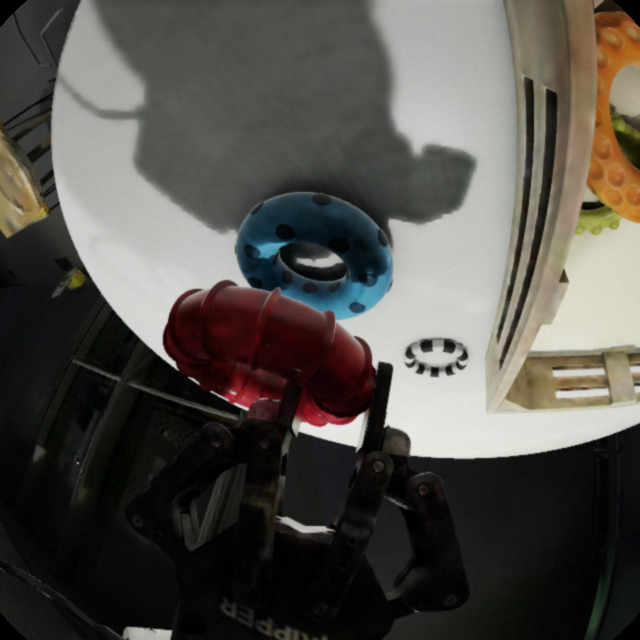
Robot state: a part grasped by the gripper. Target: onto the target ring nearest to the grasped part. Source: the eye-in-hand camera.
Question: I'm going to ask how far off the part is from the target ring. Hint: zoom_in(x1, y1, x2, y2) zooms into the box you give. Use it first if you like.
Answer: zoom_in(150, 110, 460, 420)
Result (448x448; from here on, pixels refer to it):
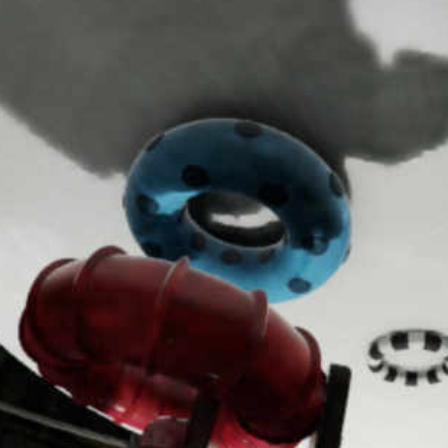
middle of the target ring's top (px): (225, 249)
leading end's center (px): (183, 331)
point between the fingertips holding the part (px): (284, 364)
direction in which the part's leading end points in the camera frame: [0.24, -0.81, 0.54]
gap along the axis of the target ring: 45.5 mm
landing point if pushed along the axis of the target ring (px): (218, 231)

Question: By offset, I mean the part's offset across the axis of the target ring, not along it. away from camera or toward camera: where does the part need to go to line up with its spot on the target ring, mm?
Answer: away from camera, 9.2 mm

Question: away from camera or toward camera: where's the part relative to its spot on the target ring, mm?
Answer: toward camera, 9.2 mm

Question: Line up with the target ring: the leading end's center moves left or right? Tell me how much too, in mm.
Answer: right, 4.9 mm
